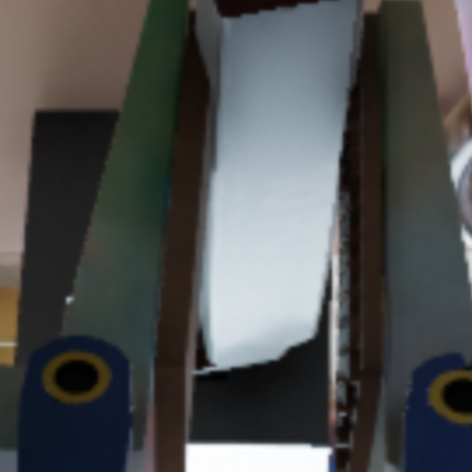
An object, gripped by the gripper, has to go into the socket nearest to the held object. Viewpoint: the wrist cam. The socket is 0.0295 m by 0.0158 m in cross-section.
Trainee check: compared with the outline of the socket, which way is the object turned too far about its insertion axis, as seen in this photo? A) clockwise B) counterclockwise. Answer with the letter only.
B
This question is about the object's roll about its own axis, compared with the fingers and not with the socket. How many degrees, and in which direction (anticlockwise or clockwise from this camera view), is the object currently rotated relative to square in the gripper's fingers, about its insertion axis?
15°, anticlockwise
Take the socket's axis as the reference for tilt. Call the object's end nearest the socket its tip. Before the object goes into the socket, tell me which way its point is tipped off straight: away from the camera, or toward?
Away
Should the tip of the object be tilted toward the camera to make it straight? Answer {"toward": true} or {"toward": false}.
{"toward": true}
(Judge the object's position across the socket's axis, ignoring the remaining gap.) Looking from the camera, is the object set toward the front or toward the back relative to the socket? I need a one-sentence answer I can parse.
It is set toward the front.
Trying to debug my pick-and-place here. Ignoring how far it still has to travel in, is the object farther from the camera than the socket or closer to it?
Closer
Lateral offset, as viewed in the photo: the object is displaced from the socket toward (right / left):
Right
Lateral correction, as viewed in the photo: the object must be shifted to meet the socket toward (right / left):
Left
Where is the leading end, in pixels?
(234, 335)
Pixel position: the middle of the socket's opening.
(145, 339)
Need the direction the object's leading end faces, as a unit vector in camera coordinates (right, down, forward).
[0.13, 0.23, 0.96]
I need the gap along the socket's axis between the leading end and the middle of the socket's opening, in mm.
3 mm
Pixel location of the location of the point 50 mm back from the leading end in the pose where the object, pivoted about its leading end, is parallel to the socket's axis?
(230, 201)
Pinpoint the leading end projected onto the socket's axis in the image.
(144, 332)
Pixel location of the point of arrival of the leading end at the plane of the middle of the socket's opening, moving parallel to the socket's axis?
(234, 342)
